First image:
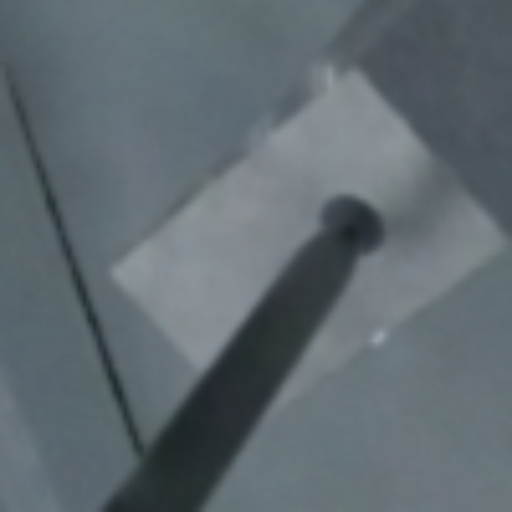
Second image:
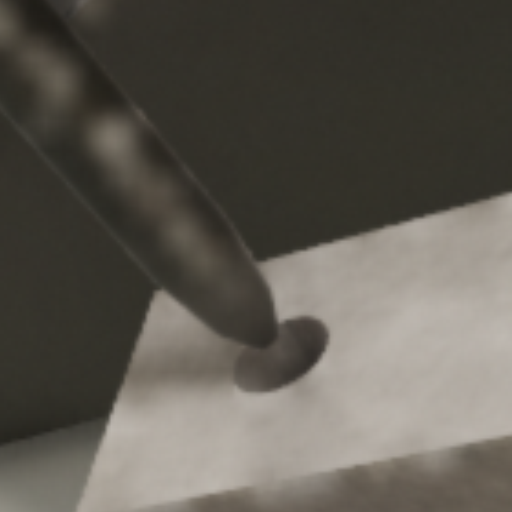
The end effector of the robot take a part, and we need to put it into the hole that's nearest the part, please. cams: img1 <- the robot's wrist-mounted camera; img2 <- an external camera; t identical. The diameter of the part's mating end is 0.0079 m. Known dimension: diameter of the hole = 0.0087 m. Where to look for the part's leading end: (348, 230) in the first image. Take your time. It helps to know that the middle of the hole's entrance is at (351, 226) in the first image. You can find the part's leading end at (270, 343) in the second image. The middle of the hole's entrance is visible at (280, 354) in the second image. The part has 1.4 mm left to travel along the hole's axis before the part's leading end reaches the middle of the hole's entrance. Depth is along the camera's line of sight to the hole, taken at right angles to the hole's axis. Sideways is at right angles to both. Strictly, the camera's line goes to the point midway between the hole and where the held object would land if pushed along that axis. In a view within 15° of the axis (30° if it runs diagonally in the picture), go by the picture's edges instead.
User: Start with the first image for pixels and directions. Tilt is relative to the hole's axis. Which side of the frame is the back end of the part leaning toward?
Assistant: Right
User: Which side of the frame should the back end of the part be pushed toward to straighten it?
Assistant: Left
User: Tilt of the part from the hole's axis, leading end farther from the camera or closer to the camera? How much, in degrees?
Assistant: 9° farther
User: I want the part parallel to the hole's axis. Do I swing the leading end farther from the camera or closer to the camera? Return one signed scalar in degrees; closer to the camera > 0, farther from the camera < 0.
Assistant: +9
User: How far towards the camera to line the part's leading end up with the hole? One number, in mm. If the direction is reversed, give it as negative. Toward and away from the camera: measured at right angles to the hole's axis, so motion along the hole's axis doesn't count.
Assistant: -0.2
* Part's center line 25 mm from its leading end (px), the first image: (286, 319)
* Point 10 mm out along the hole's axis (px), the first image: (318, 264)
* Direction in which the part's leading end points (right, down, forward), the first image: [0.21, -0.32, 0.92]
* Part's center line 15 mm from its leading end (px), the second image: (159, 213)
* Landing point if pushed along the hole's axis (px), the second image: (278, 355)
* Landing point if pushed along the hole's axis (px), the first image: (352, 225)
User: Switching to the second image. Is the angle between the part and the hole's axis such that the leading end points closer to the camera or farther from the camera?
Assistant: Closer
